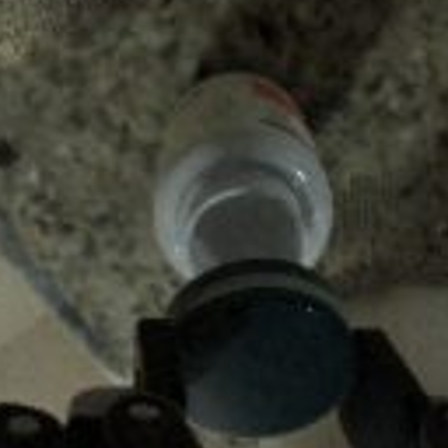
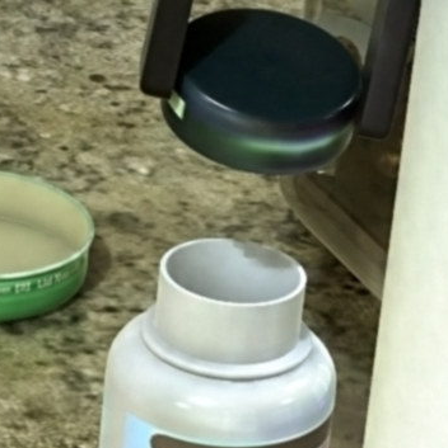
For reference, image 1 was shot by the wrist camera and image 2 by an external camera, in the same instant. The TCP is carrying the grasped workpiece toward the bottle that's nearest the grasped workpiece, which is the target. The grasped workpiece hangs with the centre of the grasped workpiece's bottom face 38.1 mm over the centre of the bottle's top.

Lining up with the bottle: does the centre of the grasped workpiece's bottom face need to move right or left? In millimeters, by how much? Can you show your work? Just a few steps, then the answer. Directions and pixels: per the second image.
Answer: Leading end at (256, 115), bottle at (233, 271)
Gap along the axis ≈ 38.1 mm
Pushed straight on, it lands at (237, 278)
Its miss has a component of 5.1 px right
Scale that way ≈ 4.67 px/mm
Offset = 5.1 / 4.67 = 1.1 mm
=> Left, 1.1 mm
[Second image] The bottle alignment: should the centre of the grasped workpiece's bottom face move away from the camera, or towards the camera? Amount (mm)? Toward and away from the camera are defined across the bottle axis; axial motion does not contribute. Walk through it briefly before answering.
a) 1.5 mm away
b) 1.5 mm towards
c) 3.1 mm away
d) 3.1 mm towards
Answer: The second image: leading end at (256, 115), bottle at (233, 271)
The first image: leading end at (254, 332), bottle at (246, 248)
Let g be the gap along the axis, d the offset away from the second image's camera, and s the offset to the right in the second image
s ≈ 1.1 mm
In the second image it looks 32.6 mm out along the axis: 0.89 g + 0.45 d = 32.6
In the first image it looks 17.9 mm out along the axis: 0.39 g - 0.9 d + 0.21 s = 17.9
Solving: g = 38.2 mm, d = -3.1 mm
=> c
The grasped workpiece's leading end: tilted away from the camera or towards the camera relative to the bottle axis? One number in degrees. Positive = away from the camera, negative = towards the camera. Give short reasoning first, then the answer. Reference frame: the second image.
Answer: Leading end at (256, 115)
10 mm back along its center line: (264, 76)
If it were straight, that would be at (261, 70)
The difference has a component of 4.2 px towards the camera
At about 1.87 px/mm, that's 4.2 / 1.87 = 2.2 mm
Its tail end leans asin(2.2 / 10) = 13° that way, so its leading end points away from the camera
=> 13
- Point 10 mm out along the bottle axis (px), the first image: (247, 264)
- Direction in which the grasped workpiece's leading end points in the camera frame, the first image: [0.08, -0.57, 0.82]
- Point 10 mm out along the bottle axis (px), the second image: (238, 229)
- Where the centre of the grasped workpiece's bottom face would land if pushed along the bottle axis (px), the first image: (248, 259)
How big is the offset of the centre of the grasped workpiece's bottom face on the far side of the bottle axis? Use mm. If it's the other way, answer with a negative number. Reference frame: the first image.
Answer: 3.2
